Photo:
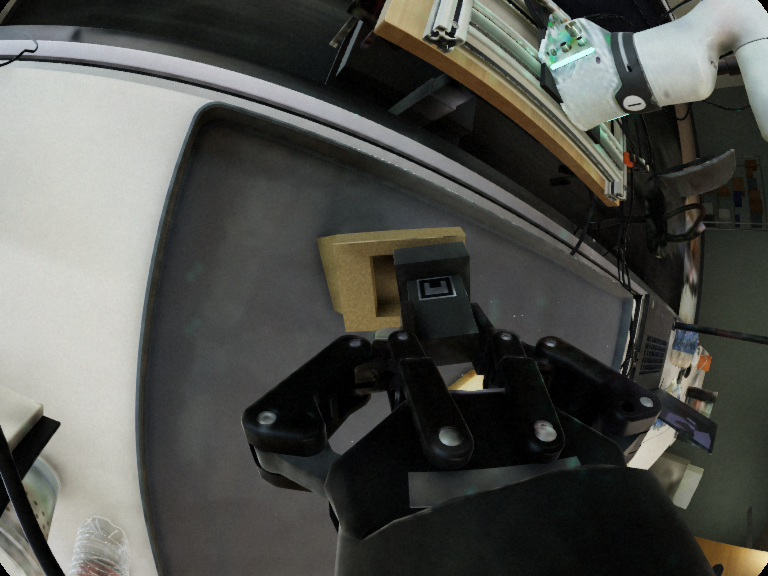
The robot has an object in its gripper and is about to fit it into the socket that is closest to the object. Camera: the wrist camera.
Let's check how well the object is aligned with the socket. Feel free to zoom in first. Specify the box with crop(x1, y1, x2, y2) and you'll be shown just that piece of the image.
crop(370, 170, 590, 390)
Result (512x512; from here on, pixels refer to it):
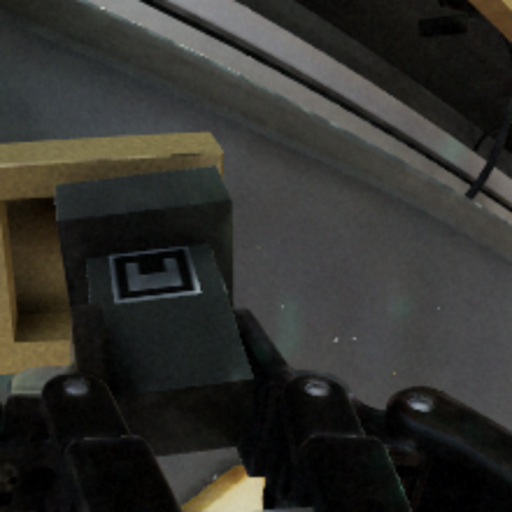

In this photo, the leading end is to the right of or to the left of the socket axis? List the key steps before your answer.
Leading end at [143, 243], socket at [85, 270]
Gap along the axis ≈ 6.6 mm
Pushed straight in, it lands at [140, 233]
Its miss has a component of 59.6 px to the right
Scale that way ≈ 3.61 px/mm
Offset = 59.6 / 3.61 = 16.5 mm
Answer: Right

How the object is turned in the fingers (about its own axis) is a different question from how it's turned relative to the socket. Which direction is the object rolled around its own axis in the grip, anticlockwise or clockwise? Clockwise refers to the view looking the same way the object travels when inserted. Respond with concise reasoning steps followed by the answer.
Across its leading end, its midline runs from [65, 252] to [219, 233]
Square in the fingers, that would run from [65, 240] to [218, 245]
So it's rolled about 10° anticlockwise
Answer: Anticlockwise

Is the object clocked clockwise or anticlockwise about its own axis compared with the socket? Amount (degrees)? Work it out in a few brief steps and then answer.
Across its leading end, its midline runs from [65, 252] to [219, 233]
Matched to the socket, that would run from [65, 248] to [219, 238]
So it's rolled about 4° anticlockwise
Answer: Anticlockwise, 4 degrees

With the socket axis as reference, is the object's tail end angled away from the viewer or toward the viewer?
Away

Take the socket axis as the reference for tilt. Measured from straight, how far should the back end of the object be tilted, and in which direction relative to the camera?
8°, toward the camera

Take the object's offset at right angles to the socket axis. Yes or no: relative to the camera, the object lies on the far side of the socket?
No

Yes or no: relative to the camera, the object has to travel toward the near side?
No

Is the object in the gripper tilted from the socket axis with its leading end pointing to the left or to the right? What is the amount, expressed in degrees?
0 degrees

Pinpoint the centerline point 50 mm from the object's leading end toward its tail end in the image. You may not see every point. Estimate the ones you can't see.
[167, 366]

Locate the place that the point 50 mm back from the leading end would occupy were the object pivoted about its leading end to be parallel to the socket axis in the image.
[164, 338]

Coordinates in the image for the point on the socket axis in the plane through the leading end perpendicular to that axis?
[86, 280]
